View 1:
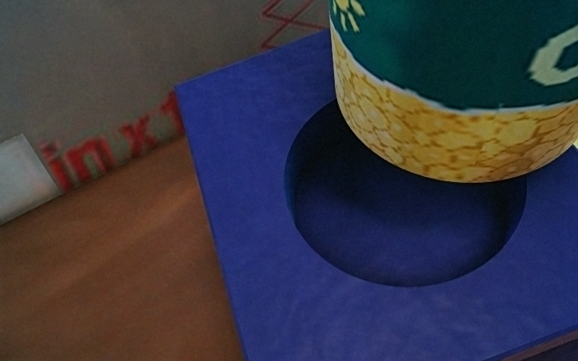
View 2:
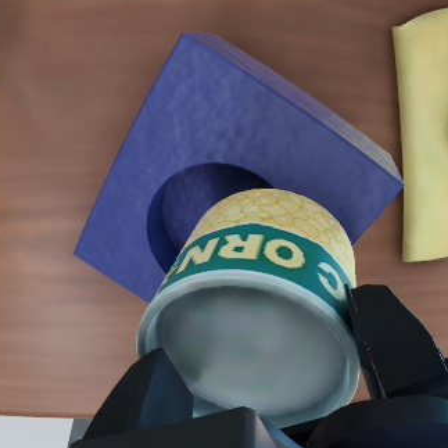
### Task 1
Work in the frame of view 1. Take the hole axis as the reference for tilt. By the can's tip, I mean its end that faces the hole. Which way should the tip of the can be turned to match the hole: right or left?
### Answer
Right
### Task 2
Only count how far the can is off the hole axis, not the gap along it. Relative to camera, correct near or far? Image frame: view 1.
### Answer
Near
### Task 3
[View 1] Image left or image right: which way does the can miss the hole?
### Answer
Image right
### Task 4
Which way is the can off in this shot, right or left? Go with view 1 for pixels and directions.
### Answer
It's off to the right.
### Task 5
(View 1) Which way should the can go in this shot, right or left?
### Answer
It should go left.
